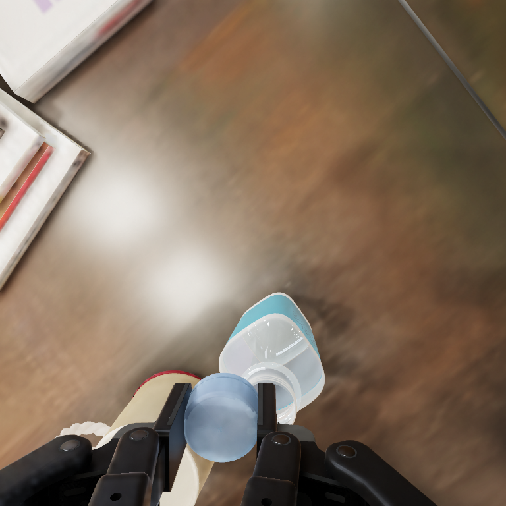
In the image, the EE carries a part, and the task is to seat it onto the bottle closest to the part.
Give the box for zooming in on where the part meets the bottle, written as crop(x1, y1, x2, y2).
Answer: crop(100, 246, 360, 506)
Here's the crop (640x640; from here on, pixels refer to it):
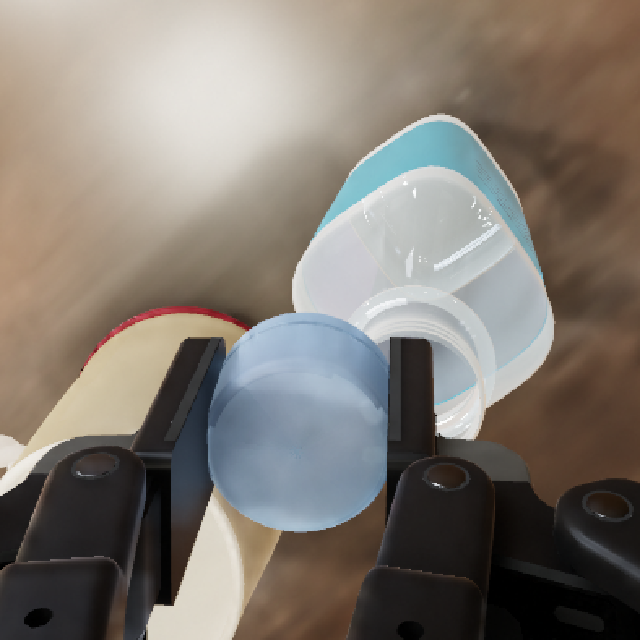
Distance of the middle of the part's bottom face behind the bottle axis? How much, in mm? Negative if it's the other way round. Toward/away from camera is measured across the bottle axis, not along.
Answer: -1.7
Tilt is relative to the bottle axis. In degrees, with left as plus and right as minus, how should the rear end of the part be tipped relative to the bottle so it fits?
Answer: +6°
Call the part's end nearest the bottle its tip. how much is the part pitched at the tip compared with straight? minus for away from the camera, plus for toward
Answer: +6°
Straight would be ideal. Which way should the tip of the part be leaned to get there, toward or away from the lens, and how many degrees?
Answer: Away from the lens, 6°
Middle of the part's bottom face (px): [306, 393]
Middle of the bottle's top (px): [411, 402]
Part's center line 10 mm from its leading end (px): [301, 428]
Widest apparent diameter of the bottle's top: 149 px
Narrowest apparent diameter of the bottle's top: 140 px
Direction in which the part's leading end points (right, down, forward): [0.02, -0.17, 0.99]
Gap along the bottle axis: 10.4 mm
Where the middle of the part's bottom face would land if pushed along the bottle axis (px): [316, 368]
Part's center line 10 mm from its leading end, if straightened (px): [296, 420]
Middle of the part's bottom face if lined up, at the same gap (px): [408, 430]
